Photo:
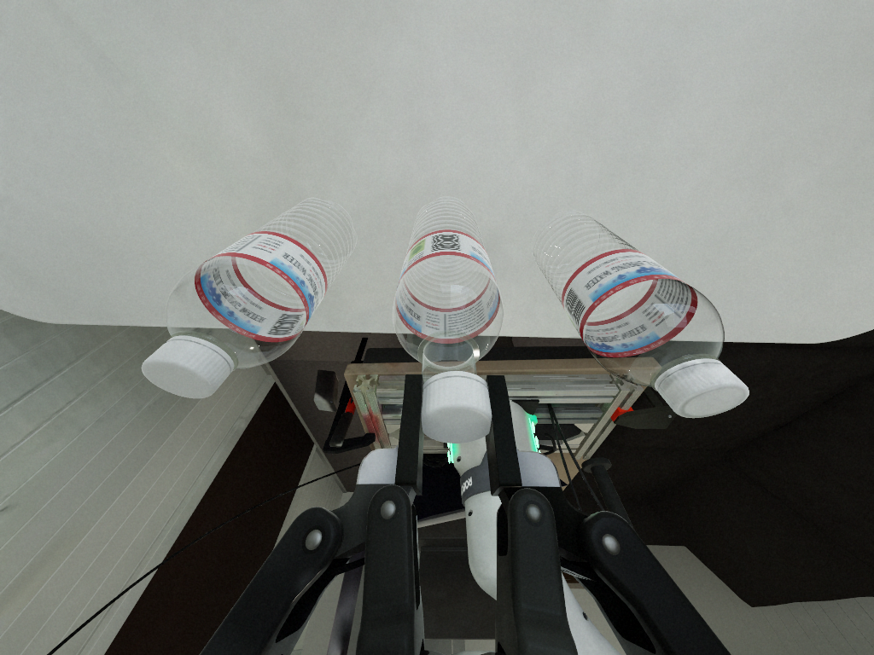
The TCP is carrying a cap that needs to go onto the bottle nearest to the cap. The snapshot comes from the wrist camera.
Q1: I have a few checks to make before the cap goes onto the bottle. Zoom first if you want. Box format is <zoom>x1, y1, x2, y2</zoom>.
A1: <zoom>390, 310, 570, 490</zoom>
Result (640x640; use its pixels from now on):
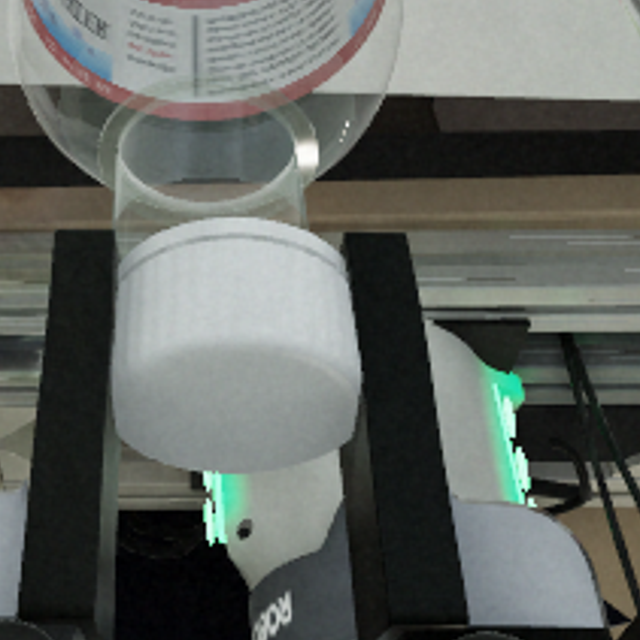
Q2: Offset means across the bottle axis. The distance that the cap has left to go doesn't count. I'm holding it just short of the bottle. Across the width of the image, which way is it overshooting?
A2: To the right.
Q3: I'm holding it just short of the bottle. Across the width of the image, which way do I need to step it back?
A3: To the left.
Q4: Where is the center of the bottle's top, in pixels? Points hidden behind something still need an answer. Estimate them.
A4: x=207, y=162
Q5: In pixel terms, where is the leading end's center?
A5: x=231, y=297
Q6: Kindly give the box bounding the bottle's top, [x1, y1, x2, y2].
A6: [97, 80, 318, 232]
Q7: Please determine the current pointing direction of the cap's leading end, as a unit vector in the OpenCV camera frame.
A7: [0.02, -0.63, 0.78]
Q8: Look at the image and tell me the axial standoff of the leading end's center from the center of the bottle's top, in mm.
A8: 21.7
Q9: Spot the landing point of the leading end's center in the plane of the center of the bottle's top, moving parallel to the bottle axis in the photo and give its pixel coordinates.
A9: x=225, y=161
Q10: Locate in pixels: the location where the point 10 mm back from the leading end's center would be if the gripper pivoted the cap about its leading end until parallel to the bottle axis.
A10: x=235, y=375
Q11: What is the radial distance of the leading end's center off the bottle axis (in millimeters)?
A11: 2.5
